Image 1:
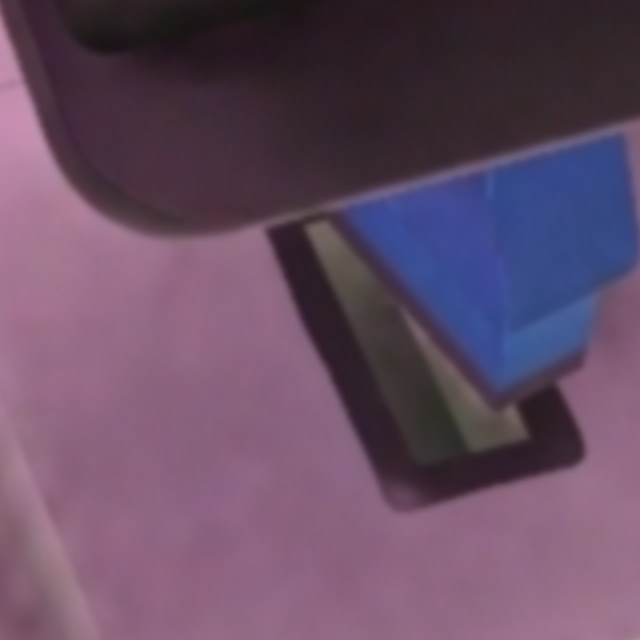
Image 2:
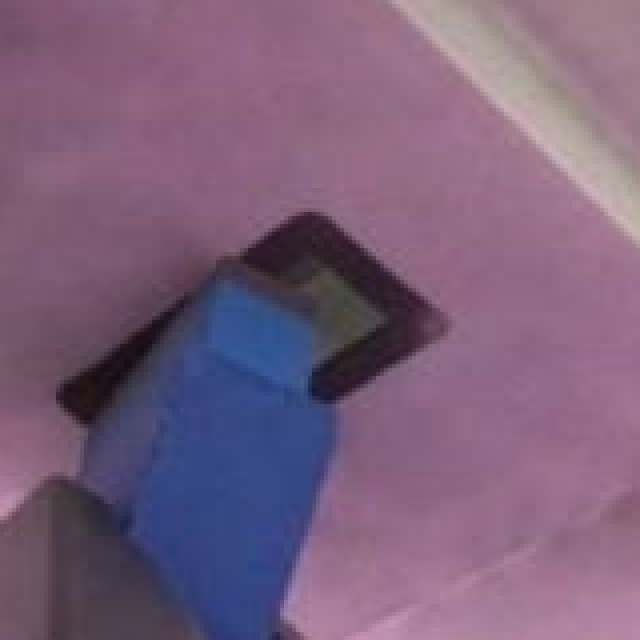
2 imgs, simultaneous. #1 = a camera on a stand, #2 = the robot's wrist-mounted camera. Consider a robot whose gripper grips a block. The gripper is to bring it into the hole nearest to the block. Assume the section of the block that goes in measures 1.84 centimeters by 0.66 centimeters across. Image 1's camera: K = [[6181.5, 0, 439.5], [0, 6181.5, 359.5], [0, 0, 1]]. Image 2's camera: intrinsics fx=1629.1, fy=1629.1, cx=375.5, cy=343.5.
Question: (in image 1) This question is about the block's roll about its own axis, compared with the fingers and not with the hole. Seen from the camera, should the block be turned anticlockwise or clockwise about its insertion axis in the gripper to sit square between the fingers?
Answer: Clockwise
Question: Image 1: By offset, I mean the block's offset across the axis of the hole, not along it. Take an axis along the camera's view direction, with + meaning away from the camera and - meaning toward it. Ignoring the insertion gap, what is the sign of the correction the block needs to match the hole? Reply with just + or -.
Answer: -
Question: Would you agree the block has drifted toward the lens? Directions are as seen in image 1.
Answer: No
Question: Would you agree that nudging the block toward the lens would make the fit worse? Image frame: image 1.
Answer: No
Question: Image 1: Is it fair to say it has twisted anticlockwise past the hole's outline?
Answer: Yes
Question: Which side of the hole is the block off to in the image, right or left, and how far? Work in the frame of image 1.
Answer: Right, 1 mm
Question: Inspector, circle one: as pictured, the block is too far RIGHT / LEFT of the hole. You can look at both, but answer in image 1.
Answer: Right
